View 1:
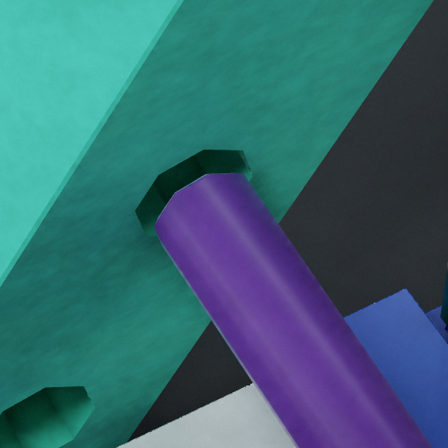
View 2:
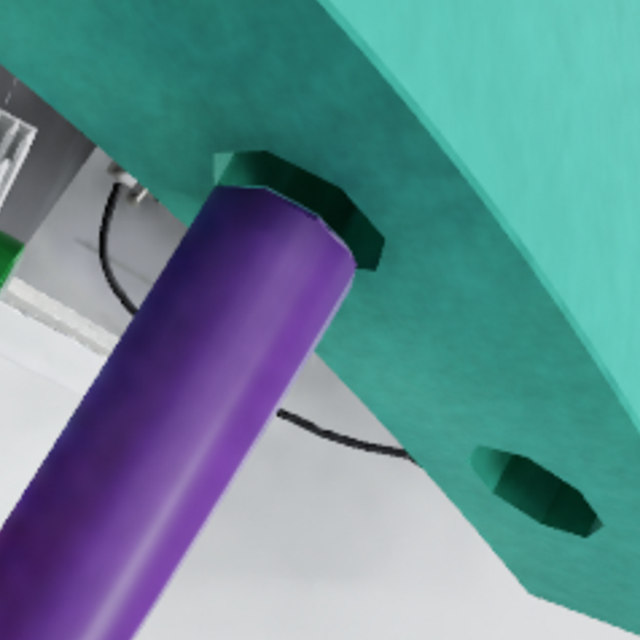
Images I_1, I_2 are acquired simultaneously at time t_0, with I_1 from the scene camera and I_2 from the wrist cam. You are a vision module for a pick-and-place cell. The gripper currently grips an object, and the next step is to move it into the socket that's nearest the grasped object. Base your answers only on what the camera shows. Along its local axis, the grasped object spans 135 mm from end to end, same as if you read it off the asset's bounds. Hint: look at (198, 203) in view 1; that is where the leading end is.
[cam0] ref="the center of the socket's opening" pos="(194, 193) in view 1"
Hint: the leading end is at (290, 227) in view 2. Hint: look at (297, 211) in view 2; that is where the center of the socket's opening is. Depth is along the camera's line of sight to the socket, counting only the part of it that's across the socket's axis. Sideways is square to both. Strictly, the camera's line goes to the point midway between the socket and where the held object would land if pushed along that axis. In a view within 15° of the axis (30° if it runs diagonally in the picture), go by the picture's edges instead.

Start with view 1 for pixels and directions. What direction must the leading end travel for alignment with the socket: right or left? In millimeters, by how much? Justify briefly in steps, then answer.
Leading end at (198, 203), socket at (194, 193)
Gap along the axis ≈ 2.4 mm
Pushed straight in, it lands at (192, 193)
Its miss has a component of 2.0 px left
Scale that way ≈ 5.76 px/mm
Offset = 2.0 / 5.76 = 0.3 mm
Answer: 0.3 mm right

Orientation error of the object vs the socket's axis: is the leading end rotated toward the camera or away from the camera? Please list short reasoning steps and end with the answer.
Leading end at (198, 203)
50 mm back along its center line: (345, 421)
If it were straight, that would be at (334, 421)
The difference has a component of 5.8 px away from the camera
At about 2.85 px/mm, that's 5.8 / 2.85 = 2.0 mm
Its back end leans asin(2.0 / 50) = 2° that way, so its leading end points toward the camera
Answer: toward

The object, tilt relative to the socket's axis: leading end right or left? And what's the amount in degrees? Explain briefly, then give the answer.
Leading end at (198, 203)
50 mm back along its center line: (345, 421)
If it were straight, that would be at (334, 421)
The difference has a component of 9.6 px right
At about 6.05 px/mm, that's 9.6 / 6.05 = 1.6 mm
Its back end leans asin(1.6 / 50) = 2° that way, so its leading end points left
Answer: 2° left

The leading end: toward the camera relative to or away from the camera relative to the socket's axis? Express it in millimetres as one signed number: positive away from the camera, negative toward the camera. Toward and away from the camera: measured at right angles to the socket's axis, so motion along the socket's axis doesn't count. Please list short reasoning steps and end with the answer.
View 1: leading end at (198, 203), socket at (194, 193)
View 2: leading end at (290, 227), socket at (297, 211)
Let g be the gap along the axis, d the offset away from view 1's camera, and s the offset to the right in view 1
s ≈ -0.3 mm
In view 1 it looks 1.9 mm out along the axis: 0.85 g + 0.53 d = 1.9
In view 2 it looks 0.2 mm across the axis (right is positive): -0.97 d + 0.24 s = 0.2
Solving: g = 2.4 mm, d = -0.3 mm
Answer: -0.3
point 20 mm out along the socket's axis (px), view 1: (246, 277)
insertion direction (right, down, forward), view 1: [-0.42, -0.71, 0.57]
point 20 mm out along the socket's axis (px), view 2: (219, 350)
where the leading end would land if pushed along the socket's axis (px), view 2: (299, 211)
